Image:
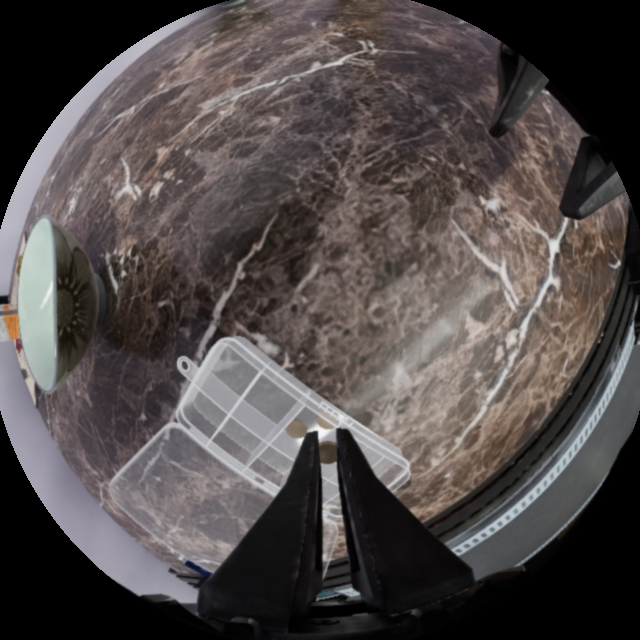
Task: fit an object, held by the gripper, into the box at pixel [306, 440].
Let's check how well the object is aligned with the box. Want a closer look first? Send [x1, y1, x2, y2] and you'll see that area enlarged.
[240, 340, 450, 550]
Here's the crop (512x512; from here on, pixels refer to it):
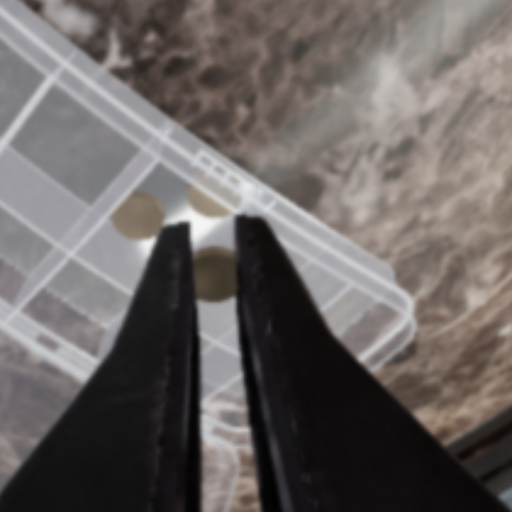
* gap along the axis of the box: 0.34 cm
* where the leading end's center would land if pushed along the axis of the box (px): (214, 256)
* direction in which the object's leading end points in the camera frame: [-0.01, -0.05, 1.00]
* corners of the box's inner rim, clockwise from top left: (158, 160), (259, 228), (167, 314), (73, 254)
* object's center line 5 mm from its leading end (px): (214, 281)
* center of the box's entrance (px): (163, 244)
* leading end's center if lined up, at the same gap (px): (161, 254)

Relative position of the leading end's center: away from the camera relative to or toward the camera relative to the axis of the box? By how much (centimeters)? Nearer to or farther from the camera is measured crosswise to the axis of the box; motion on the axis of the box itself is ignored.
0.16 cm away
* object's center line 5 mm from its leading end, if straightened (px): (212, 282)
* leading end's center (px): (213, 266)
